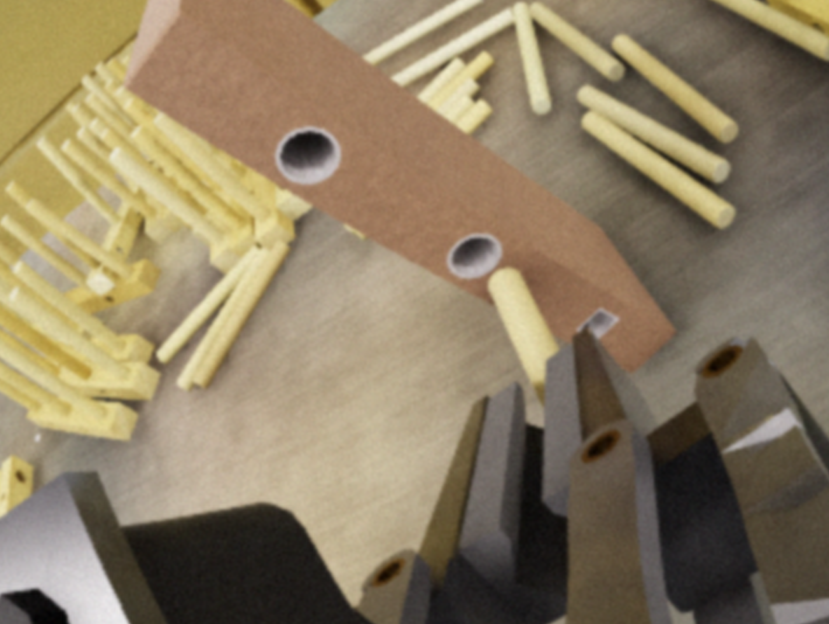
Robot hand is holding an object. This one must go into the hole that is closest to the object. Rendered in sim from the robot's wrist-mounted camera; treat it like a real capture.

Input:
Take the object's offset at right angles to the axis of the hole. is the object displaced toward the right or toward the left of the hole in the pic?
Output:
toward the right
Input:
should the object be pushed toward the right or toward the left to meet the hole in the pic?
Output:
toward the left
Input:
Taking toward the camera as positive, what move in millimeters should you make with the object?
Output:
9.3 mm
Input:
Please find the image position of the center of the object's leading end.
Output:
(504, 280)
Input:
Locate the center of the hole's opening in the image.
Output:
(474, 256)
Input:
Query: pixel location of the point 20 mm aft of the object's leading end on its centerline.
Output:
(528, 331)
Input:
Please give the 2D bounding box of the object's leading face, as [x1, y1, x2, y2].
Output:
[487, 266, 520, 293]
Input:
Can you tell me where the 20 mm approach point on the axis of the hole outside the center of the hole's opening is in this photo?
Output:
(499, 306)
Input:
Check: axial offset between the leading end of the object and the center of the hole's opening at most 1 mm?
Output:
no
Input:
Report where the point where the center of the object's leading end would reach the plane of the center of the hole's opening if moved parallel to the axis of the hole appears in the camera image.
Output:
(500, 272)
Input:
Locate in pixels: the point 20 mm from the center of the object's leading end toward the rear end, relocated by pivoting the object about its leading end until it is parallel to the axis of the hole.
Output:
(530, 330)
